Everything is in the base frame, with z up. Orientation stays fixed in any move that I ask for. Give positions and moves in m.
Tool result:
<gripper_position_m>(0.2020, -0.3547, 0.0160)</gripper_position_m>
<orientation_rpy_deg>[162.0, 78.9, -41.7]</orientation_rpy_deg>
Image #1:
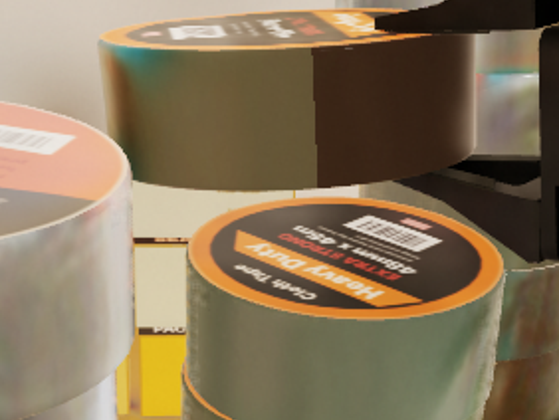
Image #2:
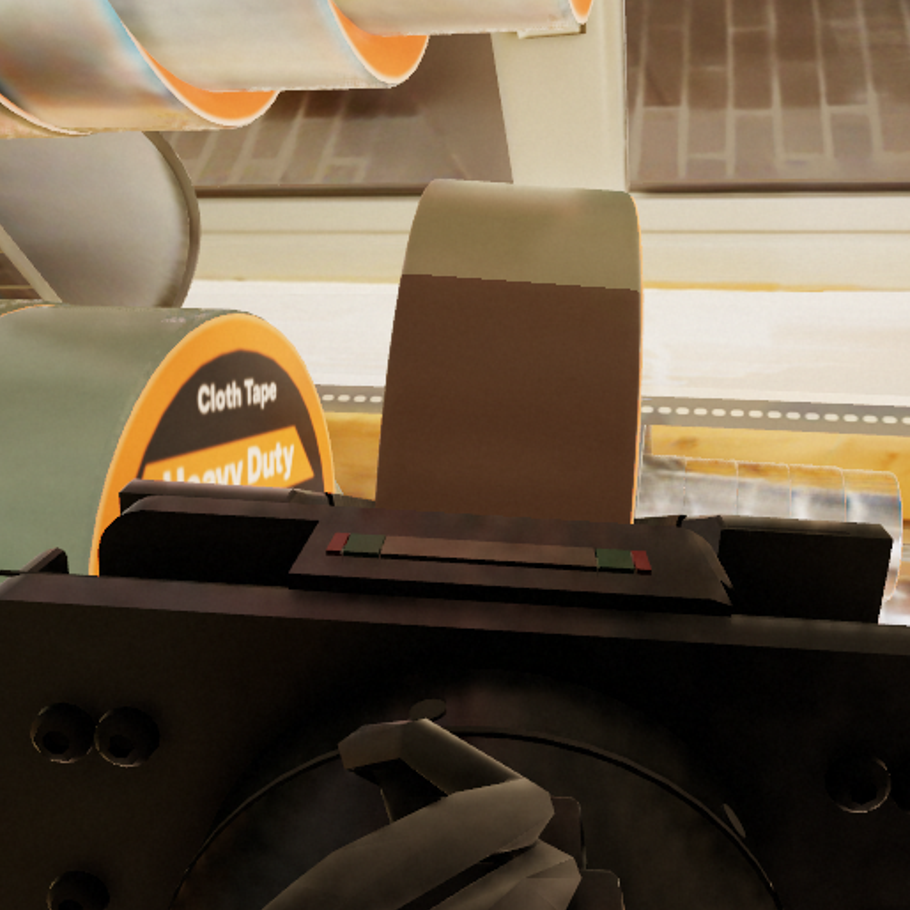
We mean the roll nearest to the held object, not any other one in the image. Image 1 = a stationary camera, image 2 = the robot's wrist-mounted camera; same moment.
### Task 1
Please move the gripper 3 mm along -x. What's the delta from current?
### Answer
(-0.0030, 0.0000, 0.0000)

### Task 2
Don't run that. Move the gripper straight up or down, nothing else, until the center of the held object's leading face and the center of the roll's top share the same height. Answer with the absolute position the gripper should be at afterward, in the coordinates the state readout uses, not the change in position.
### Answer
(0.2020, -0.3547, -0.0275)
